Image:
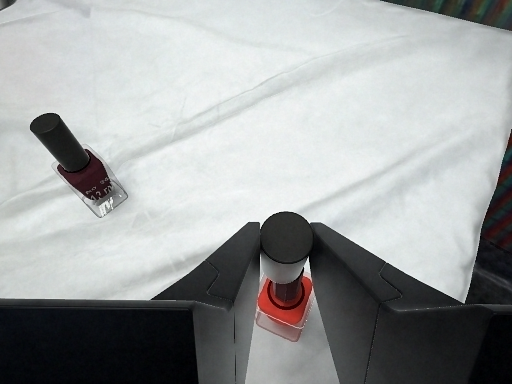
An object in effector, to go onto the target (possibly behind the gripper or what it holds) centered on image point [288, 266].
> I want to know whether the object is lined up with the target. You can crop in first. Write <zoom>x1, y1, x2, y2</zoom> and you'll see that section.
<zoom>230, 180, 350, 300</zoom>
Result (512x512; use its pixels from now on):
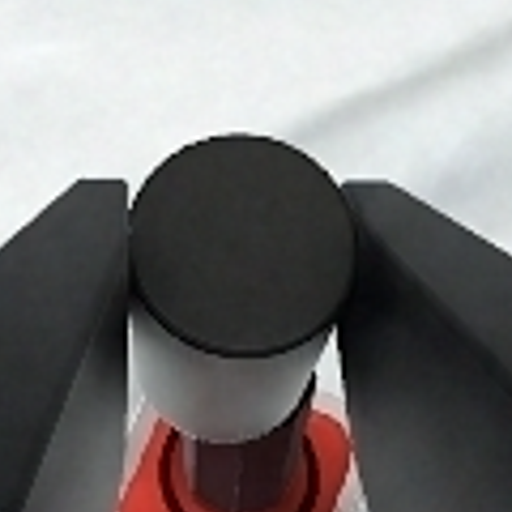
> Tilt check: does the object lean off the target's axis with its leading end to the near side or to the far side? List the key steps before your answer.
If it were straight, the object would be seen about 22° from end-on
It's seen about 13° from end-on
Its top leans 22 - 13 = 9° to the near side, so its leading end points to the far side
Final answer: Far side
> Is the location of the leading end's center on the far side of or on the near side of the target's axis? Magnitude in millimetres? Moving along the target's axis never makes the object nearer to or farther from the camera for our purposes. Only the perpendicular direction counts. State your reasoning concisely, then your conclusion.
Leading end at (221, 352), target at (249, 370)
Gap along the axis ≈ 1.4 mm
Pushed straight on, it lands at (221, 357)
Its miss has a component of 9.4 px to the far side
Scale that way ≈ 10.03 px/mm
Offset = 9.4 / 10.03 = 0.9 mm
Final answer: Far side, 0.9 mm
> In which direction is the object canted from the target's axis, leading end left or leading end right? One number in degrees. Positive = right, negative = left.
-2
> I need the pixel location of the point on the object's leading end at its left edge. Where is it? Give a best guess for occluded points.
(133, 341)
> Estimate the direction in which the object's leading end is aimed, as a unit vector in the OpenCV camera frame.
[0.03, 0.43, 0.90]
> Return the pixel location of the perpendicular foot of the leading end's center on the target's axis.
(250, 364)
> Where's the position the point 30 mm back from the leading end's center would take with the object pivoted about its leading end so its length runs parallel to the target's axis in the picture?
(230, 203)
